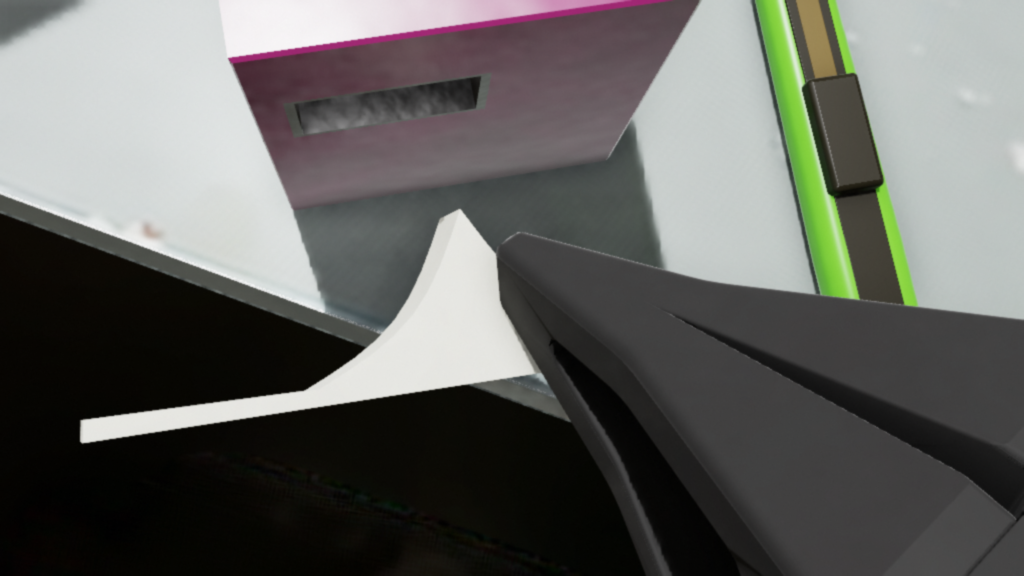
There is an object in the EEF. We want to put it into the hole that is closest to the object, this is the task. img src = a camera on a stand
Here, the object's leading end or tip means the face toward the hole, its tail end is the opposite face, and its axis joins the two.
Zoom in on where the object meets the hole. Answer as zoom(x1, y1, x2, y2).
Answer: zoom(190, 0, 690, 500)
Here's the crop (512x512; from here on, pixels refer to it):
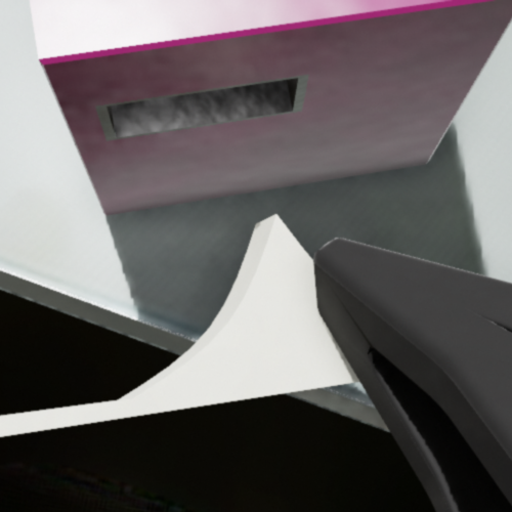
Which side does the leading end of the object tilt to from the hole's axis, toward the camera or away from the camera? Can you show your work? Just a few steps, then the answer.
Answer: If it were straight, the object would be seen about 76° from end-on
It's seen about 83° from end-on
Its tail end leans 83 - 76 = 7° away from the camera, so its leading end points toward the camera
Answer: Toward
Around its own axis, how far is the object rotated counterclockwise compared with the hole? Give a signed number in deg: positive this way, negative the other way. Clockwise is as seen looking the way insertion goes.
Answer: -17
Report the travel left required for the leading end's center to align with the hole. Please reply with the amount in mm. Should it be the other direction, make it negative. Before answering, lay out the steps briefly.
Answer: Leading end at (266, 218), hole at (204, 108)
Gap along the axis ≈ 13.7 mm
Pushed straight in, it lands at (250, 132)
Its miss has a component of 41.0 px right
Scale that way ≈ 6.88 px/mm
Offset = 41.0 / 6.88 = 6.0 mm
Answer: 6.0
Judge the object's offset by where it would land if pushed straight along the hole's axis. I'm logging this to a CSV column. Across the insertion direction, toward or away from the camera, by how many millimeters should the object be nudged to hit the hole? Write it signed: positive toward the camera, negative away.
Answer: 13.5
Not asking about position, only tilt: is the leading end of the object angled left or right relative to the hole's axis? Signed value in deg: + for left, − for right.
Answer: -3
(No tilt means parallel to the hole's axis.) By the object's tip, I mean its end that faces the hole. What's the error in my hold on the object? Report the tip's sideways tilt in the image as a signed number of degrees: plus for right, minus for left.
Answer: 3°
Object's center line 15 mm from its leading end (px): (280, 317)
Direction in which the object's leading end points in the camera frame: [-0.14, -0.99, 0.05]
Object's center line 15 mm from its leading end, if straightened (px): (284, 316)
